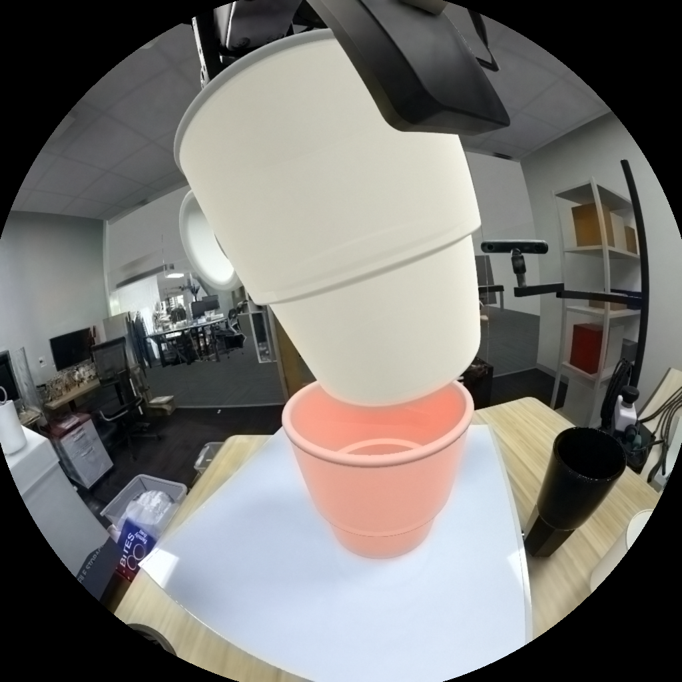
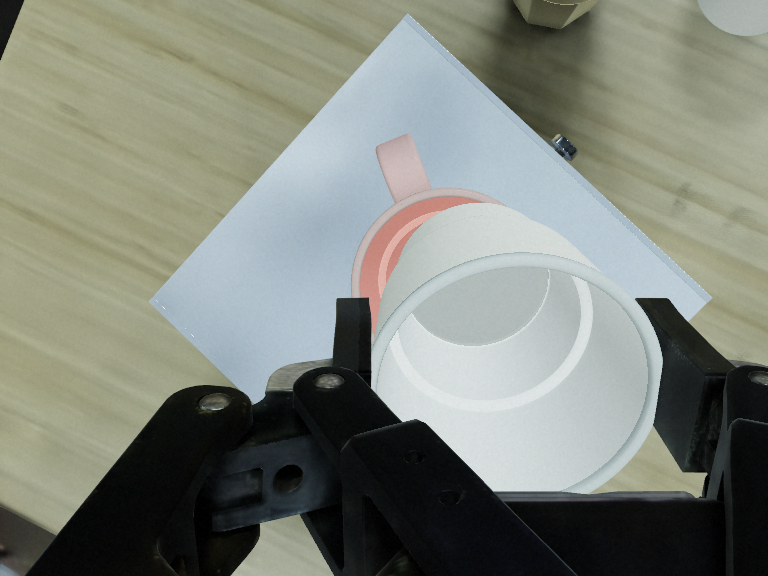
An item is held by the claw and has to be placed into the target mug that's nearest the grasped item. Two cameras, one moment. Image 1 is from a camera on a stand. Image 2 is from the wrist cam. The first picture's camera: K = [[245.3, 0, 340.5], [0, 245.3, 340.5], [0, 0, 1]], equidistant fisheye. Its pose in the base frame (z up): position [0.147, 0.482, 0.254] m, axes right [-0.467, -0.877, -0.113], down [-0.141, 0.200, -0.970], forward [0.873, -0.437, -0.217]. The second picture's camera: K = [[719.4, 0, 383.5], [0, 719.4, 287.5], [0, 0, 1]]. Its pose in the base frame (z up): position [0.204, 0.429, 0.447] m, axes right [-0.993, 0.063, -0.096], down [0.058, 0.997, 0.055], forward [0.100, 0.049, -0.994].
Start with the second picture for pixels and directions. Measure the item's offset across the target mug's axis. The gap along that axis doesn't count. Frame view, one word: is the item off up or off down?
up
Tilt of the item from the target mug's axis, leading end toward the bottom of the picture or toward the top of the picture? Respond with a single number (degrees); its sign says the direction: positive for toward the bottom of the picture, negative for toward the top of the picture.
-19
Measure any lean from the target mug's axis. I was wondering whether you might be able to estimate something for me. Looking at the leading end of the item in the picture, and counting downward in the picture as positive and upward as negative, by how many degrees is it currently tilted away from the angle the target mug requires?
-19°
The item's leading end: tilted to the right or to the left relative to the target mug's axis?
left
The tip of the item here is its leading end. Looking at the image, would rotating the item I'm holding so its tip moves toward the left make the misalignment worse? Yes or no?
Yes
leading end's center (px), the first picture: (397, 349)
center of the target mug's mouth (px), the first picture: (376, 397)
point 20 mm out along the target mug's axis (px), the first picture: (372, 338)
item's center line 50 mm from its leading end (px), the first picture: (330, 171)
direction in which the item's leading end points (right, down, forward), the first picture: [0.37, 0.83, 0.41]
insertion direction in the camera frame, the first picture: [0.11, 0.97, 0.22]
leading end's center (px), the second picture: (475, 278)
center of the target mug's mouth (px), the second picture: (447, 286)
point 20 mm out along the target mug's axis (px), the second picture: (447, 289)
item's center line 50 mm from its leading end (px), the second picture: (501, 359)
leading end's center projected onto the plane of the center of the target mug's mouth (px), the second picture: (473, 276)
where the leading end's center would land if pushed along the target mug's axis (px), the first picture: (399, 403)
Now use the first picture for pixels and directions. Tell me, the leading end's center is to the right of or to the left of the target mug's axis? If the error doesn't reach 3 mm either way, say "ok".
right
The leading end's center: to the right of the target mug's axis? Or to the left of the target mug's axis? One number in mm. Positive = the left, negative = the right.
-7.1
